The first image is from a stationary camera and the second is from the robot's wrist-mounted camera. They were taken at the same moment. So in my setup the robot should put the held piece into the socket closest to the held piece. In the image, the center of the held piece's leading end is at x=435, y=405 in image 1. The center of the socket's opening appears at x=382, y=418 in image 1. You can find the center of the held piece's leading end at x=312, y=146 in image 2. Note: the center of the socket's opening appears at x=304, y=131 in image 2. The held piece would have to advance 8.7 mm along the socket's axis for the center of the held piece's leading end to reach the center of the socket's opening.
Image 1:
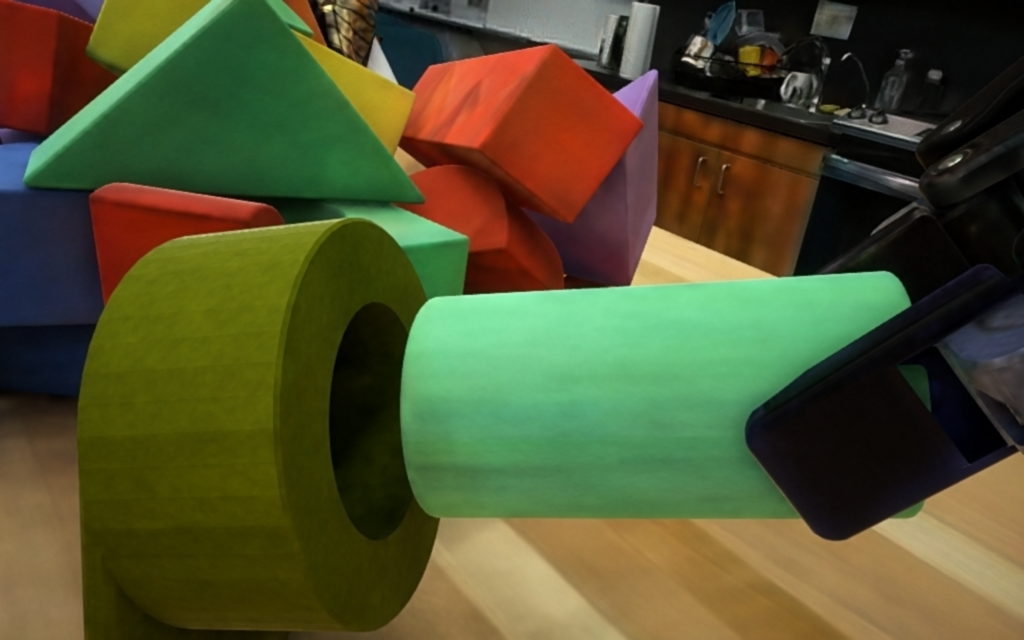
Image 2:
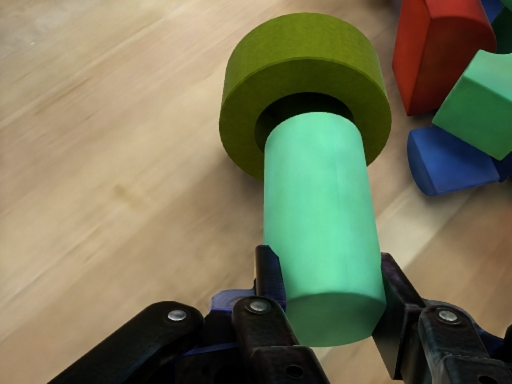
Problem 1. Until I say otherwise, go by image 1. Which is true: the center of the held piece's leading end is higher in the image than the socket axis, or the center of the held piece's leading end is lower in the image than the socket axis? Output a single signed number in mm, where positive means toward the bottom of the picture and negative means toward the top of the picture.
-2
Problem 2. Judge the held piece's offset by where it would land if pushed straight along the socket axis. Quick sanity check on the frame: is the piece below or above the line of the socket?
Above
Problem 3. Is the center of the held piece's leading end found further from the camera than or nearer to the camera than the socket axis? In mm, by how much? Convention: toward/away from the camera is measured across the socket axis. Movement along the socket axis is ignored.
2 mm further
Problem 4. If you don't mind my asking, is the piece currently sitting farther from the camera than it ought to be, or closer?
farther
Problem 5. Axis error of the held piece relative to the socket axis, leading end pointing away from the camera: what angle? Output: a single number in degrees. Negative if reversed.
-2
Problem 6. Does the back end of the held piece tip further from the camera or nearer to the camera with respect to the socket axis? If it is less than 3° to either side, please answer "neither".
neither
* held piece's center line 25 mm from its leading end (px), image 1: x=580, y=400
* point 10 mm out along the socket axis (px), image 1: x=437, y=415
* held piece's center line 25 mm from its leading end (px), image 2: x=316, y=195
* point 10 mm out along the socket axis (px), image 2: x=304, y=148
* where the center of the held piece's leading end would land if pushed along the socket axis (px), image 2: x=311, y=131
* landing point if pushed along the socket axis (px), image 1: x=387, y=407
